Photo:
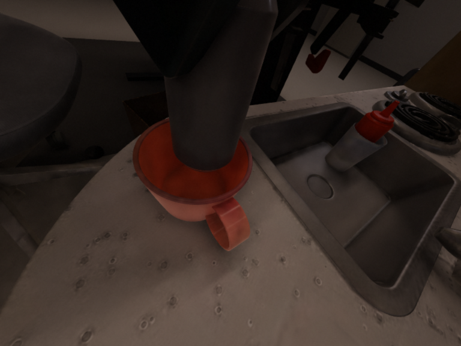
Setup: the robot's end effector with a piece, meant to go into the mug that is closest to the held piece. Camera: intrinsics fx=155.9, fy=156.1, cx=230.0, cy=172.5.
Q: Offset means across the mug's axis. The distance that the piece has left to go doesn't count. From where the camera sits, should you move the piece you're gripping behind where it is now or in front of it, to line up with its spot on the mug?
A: Behind

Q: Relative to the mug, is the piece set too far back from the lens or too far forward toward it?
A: Too far forward toward the lens, 2 mm.

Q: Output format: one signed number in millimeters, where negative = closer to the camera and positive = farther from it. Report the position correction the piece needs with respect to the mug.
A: 2

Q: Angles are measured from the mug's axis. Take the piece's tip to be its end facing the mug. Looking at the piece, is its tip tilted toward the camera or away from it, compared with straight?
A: toward

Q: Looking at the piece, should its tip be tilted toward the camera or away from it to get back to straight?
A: away

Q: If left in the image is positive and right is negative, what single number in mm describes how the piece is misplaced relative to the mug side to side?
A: -3 mm
